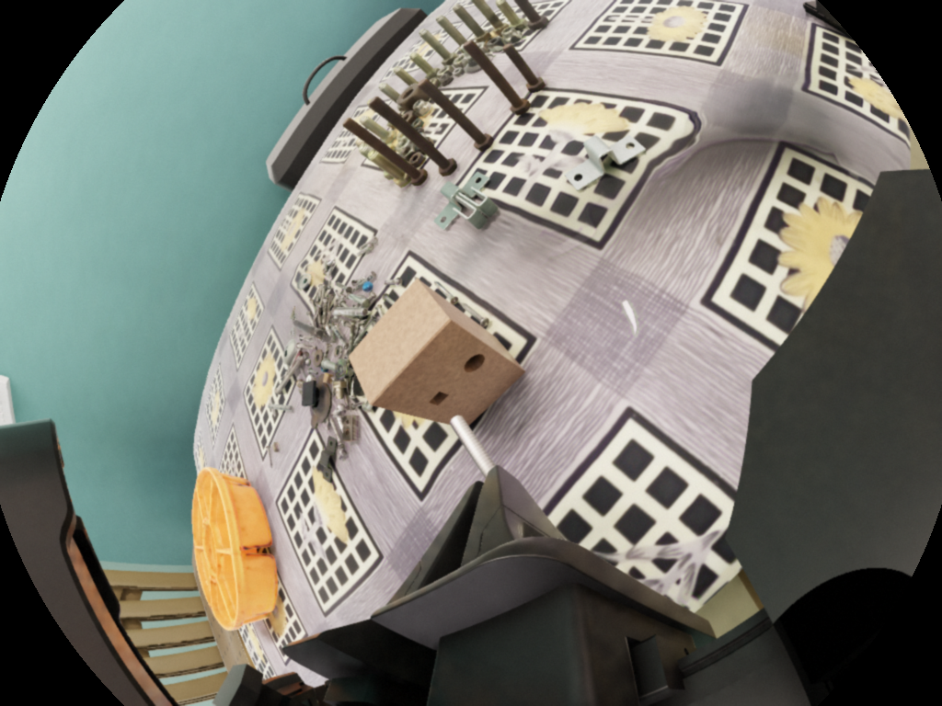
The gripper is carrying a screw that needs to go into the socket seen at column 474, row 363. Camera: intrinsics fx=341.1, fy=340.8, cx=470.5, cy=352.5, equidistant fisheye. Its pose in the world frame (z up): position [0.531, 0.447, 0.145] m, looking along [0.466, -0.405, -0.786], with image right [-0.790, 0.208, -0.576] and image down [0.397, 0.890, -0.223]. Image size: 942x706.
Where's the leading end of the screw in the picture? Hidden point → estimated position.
[454, 418]

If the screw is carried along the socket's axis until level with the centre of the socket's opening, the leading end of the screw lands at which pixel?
[434, 387]

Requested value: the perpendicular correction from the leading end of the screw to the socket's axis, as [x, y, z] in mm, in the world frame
[-14.4, -6.4, -9.9]

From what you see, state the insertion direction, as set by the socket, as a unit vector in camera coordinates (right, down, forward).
[-0.51, -0.65, 0.56]

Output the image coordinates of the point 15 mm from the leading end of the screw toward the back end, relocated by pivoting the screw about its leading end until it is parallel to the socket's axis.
[476, 450]

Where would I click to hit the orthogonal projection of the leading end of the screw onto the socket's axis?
[497, 392]

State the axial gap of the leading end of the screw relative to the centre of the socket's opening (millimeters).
16.5 mm

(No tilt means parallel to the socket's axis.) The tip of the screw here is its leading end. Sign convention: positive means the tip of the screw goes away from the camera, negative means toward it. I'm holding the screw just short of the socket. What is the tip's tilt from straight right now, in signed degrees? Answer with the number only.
-5

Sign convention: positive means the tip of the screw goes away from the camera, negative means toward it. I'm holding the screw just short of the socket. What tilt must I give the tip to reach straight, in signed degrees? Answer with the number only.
5

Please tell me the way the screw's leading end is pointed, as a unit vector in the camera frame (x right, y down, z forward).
[-0.53, -0.70, 0.49]

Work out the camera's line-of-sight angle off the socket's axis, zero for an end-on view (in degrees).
58°

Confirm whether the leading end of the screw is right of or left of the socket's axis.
Left

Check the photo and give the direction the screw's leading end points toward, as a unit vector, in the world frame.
[0.37, -0.93, 0.08]

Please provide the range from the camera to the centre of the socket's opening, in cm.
13.6 cm

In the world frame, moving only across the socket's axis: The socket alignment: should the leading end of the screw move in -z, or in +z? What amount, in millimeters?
-z, 9.9 mm
